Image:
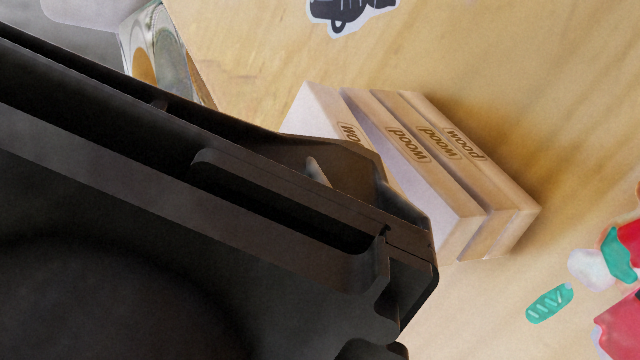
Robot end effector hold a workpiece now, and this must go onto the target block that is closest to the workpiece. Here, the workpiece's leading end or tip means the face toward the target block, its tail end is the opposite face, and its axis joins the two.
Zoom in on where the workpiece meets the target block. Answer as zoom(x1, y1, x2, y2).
zoom(210, 0, 510, 300)
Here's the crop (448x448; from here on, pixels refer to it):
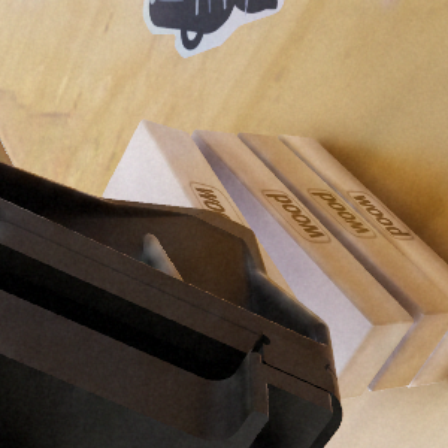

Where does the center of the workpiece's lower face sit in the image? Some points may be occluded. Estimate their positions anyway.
[219, 257]

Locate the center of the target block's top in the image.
[251, 255]

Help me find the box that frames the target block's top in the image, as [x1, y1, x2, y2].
[156, 125, 376, 407]

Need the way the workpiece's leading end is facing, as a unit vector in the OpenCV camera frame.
[0.84, 0.17, 0.52]

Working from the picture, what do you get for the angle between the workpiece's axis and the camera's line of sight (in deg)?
55°

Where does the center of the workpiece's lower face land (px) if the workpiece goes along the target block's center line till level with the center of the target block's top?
[251, 257]

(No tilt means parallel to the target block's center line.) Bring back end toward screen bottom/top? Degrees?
Toward screen bottom, 10°

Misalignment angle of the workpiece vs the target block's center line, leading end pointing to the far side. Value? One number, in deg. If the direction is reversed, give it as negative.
-6

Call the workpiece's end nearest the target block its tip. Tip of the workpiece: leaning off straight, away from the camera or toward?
Toward

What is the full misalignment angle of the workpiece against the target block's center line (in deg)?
12°
